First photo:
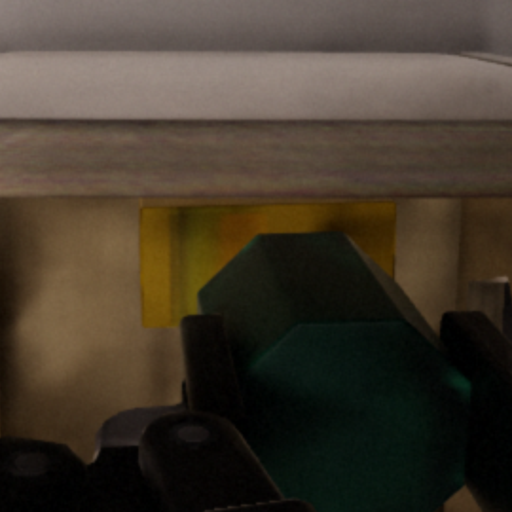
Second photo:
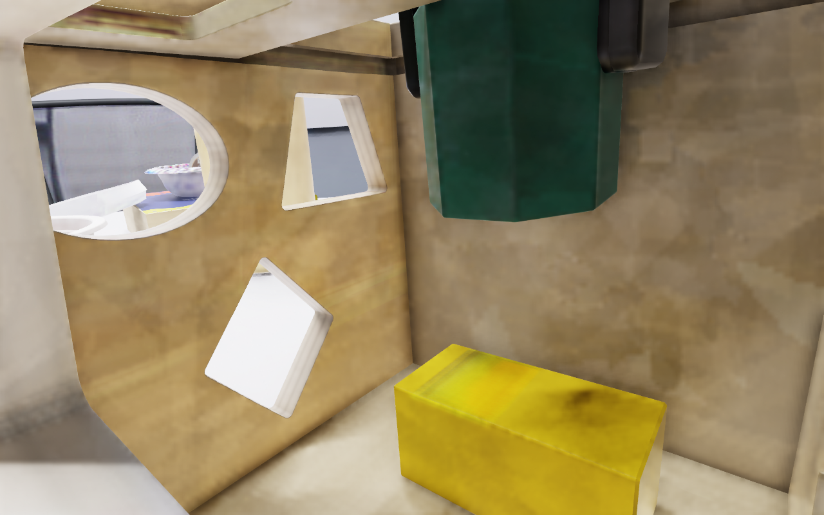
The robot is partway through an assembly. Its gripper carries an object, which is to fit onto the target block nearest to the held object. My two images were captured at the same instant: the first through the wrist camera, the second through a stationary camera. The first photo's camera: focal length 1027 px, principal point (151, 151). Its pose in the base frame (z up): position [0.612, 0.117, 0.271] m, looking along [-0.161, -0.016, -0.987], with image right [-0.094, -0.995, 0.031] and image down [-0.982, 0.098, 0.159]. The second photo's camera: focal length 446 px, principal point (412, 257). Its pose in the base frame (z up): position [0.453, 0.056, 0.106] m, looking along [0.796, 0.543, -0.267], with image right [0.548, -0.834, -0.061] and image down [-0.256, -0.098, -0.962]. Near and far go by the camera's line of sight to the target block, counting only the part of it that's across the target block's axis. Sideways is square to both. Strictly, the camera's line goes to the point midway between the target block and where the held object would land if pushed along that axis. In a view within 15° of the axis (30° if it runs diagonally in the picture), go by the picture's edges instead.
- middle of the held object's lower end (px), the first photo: (297, 327)
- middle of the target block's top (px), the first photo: (268, 265)
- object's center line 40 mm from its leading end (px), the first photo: (342, 438)
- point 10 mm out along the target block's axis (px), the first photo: (275, 277)
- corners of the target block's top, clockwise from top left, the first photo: (139, 206), (397, 200), (394, 323), (141, 329)
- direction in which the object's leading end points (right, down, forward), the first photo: [-0.03, -0.24, 0.97]
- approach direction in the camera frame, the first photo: [-0.03, -0.16, 0.99]
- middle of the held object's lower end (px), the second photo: (518, 198)
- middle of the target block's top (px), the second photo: (521, 392)
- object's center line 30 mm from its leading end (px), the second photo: (512, 51)
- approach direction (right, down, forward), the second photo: [0.06, 0.96, 0.27]
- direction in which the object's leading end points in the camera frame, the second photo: [0.12, 0.94, 0.33]
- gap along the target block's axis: 47.5 mm
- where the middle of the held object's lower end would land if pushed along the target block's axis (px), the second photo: (517, 388)
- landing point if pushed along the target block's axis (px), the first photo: (261, 259)
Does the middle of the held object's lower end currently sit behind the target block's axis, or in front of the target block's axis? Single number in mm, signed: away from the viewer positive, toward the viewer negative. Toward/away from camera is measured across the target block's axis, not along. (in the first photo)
-2.1
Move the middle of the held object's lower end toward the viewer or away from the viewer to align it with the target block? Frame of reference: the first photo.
away
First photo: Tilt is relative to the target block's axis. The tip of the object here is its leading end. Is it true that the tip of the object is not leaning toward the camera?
No
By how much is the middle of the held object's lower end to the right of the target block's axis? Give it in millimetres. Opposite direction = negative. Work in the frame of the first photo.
-0.7
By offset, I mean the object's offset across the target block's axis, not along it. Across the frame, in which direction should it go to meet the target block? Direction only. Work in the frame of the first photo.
right
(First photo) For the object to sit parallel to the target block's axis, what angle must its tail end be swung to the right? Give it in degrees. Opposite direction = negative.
2
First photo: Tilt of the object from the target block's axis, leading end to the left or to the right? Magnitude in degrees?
right, 2 deg
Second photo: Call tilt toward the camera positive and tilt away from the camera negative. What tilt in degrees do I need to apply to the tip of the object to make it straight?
+4°
